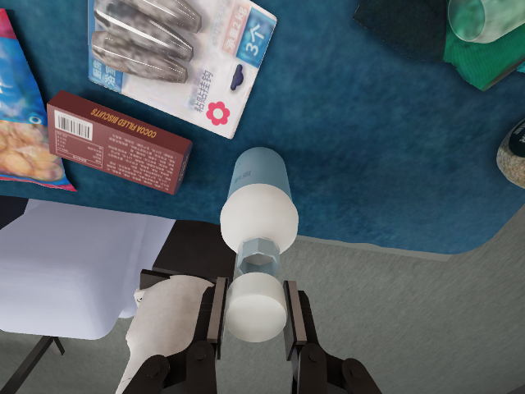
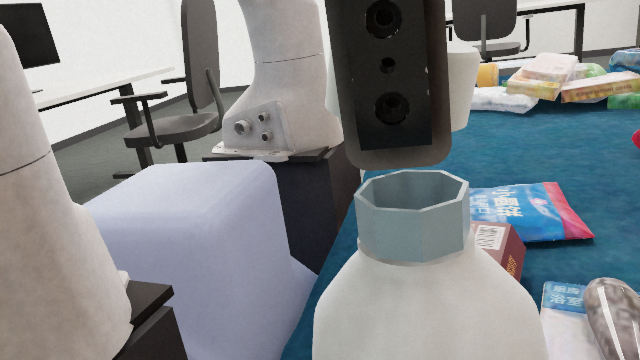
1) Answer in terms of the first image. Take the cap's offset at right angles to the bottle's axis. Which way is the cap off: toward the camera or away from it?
Away from the camera, 2 mm.
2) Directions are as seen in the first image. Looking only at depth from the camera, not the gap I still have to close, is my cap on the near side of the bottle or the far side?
It's on the far side.
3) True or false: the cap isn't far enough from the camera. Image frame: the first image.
False
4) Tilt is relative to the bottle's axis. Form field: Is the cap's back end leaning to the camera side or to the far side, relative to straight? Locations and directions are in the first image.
The back end leans 13° to the camera side.
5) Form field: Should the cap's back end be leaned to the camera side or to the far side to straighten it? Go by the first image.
The back end should be leaned 13° to the far side.
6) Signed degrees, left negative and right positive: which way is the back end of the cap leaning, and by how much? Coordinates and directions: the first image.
+2°
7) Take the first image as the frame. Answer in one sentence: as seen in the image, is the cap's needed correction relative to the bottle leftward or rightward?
Its needed correction is rightward.
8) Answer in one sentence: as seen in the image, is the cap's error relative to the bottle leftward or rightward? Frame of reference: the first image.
Its error is leftward.
